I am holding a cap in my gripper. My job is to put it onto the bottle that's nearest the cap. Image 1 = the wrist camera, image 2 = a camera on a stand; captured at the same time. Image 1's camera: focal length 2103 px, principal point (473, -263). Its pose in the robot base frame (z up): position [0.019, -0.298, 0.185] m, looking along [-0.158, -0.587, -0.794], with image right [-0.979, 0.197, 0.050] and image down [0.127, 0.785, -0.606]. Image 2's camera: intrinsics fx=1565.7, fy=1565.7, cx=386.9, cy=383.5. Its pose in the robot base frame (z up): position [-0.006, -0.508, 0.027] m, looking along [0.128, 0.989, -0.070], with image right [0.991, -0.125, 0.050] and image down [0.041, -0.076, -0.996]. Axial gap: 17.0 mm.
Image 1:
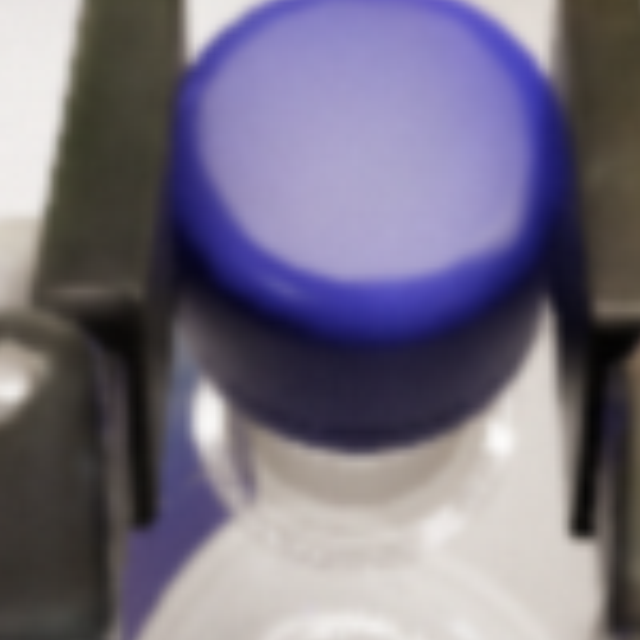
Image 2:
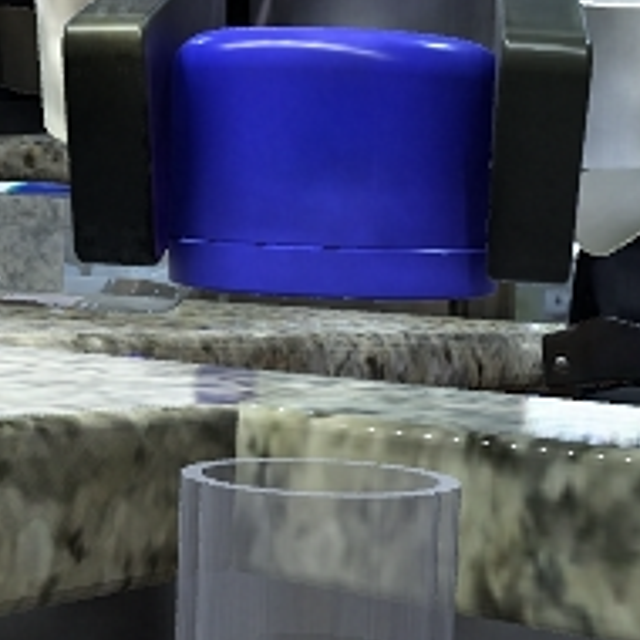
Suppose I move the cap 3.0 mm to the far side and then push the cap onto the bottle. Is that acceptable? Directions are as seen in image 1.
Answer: Not yet. Tilt the cap's back end 3° to the near side, pivoting on its lower end. Then make that move, and guide it straight on.
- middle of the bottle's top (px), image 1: (360, 319)
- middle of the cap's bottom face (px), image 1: (362, 272)
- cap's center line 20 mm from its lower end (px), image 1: (366, 146)
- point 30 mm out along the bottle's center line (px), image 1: (362, 166)
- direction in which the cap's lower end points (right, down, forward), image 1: [-0.06, 0.65, 0.76]
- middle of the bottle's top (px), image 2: (321, 476)
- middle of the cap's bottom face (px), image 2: (332, 287)
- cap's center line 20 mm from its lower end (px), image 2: (340, 65)
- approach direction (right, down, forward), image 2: [-0.05, 1.00, 0.07]
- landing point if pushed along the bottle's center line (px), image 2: (324, 472)
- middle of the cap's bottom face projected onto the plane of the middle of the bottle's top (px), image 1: (360, 352)
